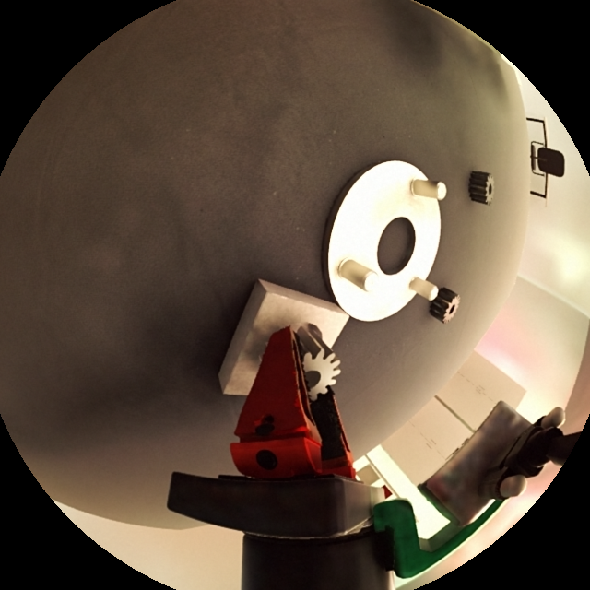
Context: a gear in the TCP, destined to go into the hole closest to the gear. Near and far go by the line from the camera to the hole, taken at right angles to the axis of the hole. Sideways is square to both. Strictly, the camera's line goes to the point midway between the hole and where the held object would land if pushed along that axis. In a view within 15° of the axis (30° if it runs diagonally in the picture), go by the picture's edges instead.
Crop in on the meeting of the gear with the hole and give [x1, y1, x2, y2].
[210, 280, 340, 410]
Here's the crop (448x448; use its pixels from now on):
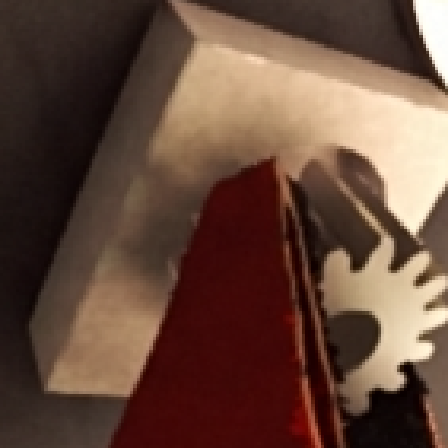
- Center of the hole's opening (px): [291, 237]
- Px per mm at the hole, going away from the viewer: 3.4
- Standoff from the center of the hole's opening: 7.1 mm
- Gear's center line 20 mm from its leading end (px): [323, 325]
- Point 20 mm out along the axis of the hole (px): [338, 304]
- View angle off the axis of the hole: 47°

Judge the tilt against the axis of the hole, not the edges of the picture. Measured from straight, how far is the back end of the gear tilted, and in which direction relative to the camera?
4°, toward the camera
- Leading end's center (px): [278, 255]
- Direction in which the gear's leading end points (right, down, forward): [-0.39, -0.38, 0.84]
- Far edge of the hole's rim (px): [328, 293]
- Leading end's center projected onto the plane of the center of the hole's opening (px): [263, 232]
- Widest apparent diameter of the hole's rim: 219 px
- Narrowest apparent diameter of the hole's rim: 149 px

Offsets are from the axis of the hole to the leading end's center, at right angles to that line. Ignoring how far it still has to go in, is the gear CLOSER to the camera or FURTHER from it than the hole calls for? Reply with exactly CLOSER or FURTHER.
CLOSER

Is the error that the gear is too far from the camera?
No

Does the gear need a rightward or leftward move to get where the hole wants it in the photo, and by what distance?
Rightward, 4.1 mm
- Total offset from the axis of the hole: 6.9 mm
